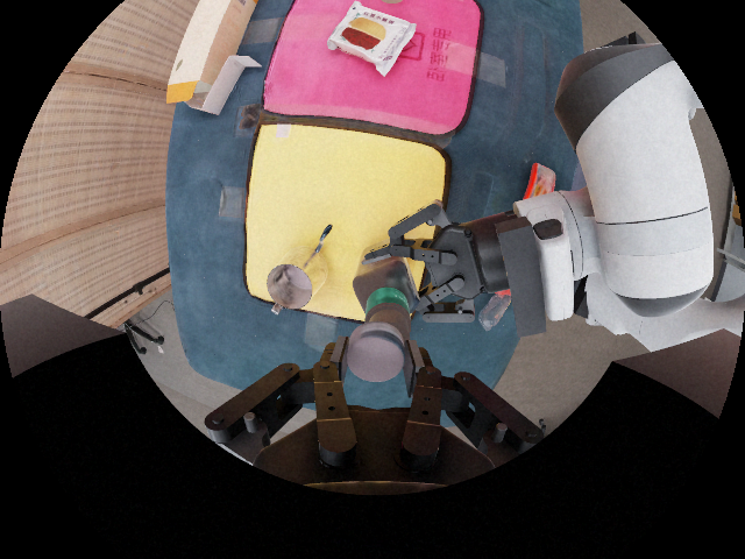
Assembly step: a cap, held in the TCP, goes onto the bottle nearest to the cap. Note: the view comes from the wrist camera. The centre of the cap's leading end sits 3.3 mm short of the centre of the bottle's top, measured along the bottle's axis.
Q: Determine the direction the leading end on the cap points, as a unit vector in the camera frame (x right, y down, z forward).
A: [0.03, -0.34, 0.94]
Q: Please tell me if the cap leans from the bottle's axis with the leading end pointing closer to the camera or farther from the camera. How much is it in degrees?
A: farther, 1°
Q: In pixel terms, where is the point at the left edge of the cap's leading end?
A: (349, 344)
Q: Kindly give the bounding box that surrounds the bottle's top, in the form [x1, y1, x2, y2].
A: [367, 322, 410, 357]
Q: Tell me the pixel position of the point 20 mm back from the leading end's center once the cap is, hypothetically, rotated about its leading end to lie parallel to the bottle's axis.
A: (375, 362)
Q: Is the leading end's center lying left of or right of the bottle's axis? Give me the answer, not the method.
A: left
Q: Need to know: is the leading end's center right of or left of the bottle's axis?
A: left
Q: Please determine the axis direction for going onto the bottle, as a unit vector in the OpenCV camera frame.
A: [0.04, -0.36, 0.93]
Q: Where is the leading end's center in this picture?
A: (376, 344)
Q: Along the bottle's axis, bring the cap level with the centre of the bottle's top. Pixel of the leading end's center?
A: (376, 341)
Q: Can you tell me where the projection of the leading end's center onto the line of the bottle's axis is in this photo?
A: (388, 343)
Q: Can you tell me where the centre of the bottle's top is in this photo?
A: (388, 340)
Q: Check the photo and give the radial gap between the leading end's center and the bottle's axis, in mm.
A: 9 mm
